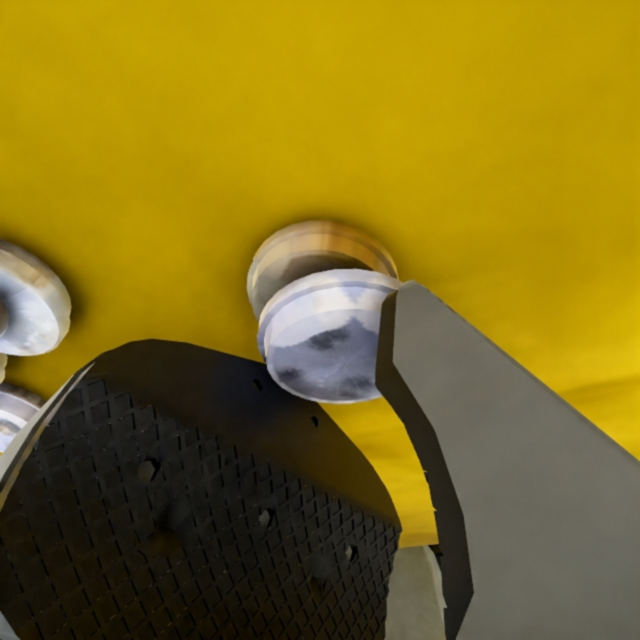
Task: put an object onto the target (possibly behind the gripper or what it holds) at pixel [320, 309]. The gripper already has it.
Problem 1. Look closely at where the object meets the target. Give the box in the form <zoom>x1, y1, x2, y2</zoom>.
<zoom>200, 150, 510, 460</zoom>
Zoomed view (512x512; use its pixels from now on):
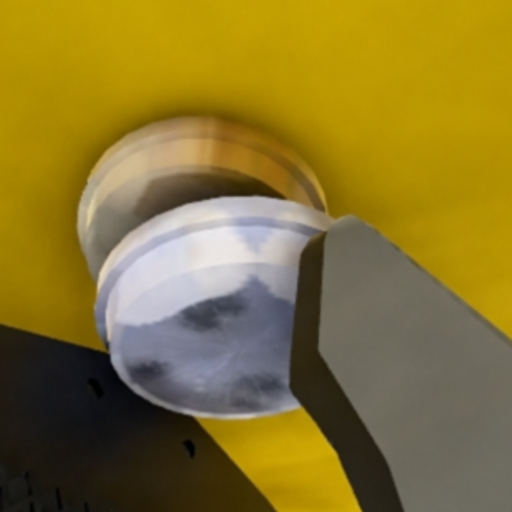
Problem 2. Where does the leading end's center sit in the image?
(235, 295)
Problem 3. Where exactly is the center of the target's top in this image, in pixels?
(199, 262)
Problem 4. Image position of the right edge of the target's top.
(316, 273)
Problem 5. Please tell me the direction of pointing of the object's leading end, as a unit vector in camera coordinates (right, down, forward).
[-0.02, -0.75, 0.67]
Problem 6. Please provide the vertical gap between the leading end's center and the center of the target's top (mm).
4.6
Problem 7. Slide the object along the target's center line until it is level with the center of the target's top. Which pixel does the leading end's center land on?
(237, 262)
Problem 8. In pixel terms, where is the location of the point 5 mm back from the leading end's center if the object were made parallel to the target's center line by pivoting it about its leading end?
(232, 334)
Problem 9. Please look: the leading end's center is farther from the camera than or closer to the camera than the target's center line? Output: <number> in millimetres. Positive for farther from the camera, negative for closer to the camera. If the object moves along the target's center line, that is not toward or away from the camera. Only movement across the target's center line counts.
-0.5
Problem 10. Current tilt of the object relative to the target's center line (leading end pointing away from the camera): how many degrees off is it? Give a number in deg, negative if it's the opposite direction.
-5.1
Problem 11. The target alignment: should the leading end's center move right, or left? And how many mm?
3.8 mm left
